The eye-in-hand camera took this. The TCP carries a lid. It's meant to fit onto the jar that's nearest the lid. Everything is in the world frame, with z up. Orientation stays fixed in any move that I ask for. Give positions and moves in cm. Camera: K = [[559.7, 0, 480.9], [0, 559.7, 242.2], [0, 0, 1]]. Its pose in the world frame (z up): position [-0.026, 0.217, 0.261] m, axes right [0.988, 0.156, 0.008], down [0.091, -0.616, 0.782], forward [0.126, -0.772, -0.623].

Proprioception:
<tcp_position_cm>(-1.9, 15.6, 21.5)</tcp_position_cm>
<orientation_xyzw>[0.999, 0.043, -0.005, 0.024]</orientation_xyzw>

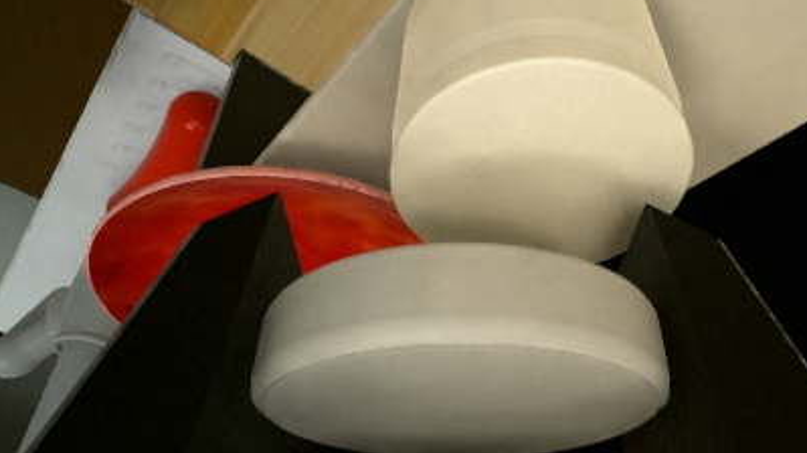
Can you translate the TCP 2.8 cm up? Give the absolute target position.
(-1.9, 15.6, 24.3)

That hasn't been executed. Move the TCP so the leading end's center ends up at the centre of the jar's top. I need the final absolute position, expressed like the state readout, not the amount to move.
(-1.0, 16.4, 19.6)
